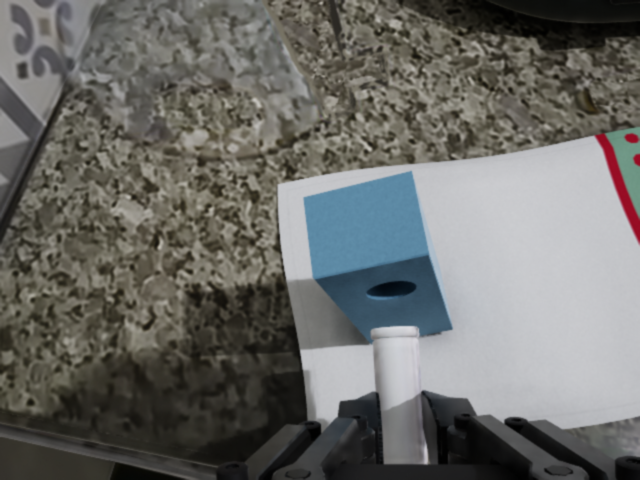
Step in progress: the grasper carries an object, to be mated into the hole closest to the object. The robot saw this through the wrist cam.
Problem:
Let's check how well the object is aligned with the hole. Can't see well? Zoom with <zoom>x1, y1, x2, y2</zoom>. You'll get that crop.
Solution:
<zoom>240, 180, 540, 480</zoom>
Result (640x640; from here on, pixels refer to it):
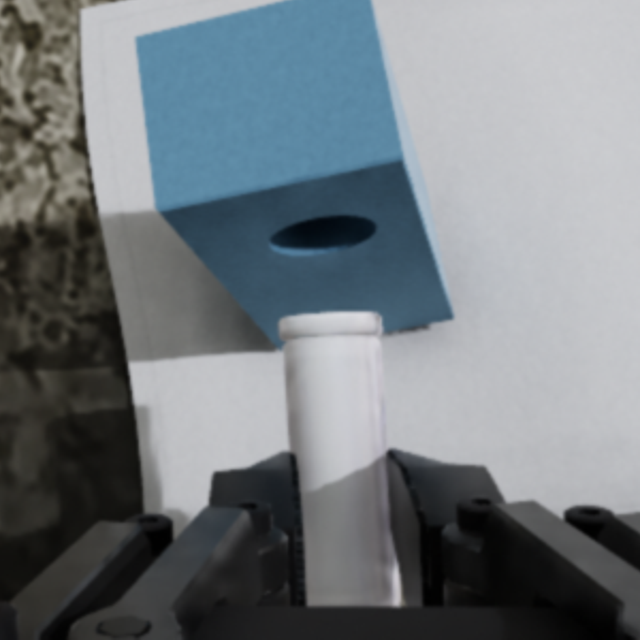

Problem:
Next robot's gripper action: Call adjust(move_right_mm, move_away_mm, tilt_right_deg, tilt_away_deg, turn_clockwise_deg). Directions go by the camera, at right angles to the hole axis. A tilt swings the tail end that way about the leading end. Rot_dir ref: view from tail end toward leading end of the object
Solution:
adjust(1.3, -6.1, 6, -11, 0)

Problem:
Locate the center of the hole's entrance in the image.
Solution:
(322, 236)

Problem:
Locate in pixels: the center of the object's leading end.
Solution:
(329, 316)

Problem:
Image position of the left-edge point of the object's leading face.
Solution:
(277, 319)

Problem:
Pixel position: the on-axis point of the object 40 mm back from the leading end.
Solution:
(345, 551)

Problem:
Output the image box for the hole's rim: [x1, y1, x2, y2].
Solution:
[268, 215, 376, 255]

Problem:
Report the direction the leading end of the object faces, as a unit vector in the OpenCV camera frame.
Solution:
[-0.04, -0.97, 0.23]

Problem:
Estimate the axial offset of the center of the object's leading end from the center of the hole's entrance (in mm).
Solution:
13.0 mm

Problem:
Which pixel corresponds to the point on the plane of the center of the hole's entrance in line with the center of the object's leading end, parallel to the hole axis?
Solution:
(317, 248)

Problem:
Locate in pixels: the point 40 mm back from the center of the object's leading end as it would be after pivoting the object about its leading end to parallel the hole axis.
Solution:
(369, 549)

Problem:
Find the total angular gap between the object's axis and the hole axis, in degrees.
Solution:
12.6°
